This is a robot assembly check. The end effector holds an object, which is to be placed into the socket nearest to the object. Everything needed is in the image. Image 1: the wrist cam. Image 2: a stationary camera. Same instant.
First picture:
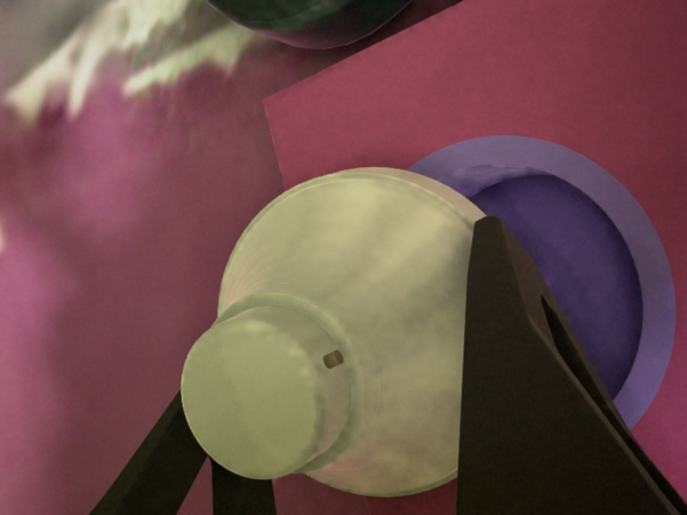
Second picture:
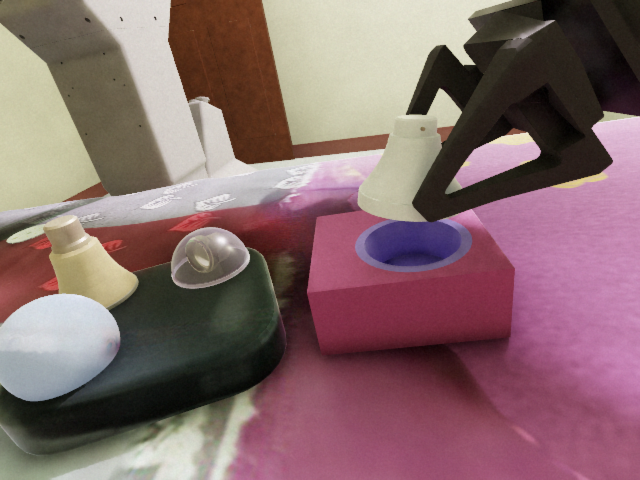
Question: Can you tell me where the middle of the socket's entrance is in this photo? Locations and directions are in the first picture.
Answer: (492, 307)

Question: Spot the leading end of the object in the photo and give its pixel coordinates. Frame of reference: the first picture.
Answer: (375, 328)

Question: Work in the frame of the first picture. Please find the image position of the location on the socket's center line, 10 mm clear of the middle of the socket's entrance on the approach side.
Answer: (475, 310)

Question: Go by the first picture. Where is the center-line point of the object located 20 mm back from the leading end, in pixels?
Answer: (331, 353)

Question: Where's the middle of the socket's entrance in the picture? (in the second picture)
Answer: (411, 240)

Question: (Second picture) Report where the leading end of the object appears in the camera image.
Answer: (409, 203)

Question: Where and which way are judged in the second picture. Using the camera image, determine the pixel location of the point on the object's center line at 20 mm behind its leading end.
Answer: (411, 168)

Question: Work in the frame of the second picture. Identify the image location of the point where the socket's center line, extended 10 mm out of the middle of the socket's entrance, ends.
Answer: (410, 226)

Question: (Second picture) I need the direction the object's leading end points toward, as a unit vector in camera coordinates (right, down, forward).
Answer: [0.02, 0.91, 0.41]

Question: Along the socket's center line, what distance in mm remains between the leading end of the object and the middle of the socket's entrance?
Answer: 31.0 mm

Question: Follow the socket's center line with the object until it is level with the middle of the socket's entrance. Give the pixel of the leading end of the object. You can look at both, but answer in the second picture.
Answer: (412, 249)

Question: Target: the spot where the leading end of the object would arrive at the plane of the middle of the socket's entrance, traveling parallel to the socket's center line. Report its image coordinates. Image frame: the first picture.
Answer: (443, 316)

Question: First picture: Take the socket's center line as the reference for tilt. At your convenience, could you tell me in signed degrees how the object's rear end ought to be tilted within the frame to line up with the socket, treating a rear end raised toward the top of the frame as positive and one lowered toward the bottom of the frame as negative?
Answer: +8°

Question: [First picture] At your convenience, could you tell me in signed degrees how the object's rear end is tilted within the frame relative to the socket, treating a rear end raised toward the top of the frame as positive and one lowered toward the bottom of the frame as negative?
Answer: -8°

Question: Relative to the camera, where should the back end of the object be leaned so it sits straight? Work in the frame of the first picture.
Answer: Away from the camera

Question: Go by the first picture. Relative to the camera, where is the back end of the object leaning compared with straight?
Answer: Toward the camera

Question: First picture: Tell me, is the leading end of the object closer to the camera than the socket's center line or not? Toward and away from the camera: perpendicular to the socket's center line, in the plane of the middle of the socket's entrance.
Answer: No
